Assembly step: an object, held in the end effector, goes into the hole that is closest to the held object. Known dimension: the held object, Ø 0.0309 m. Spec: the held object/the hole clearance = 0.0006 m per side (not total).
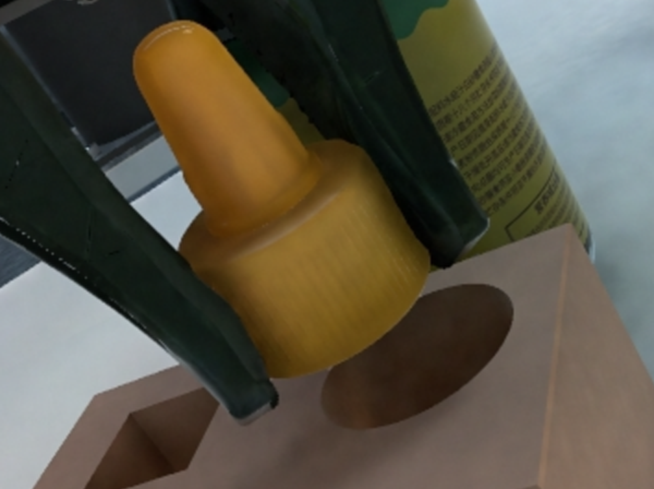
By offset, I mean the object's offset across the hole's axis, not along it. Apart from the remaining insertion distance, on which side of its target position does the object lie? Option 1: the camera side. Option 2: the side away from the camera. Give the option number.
2
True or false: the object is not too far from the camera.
False
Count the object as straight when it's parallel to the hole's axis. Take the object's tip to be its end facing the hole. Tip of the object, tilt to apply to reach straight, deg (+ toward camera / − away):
4°
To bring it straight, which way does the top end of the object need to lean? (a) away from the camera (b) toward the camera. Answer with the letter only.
a
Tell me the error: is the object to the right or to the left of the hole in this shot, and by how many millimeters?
To the left, 6 millimeters
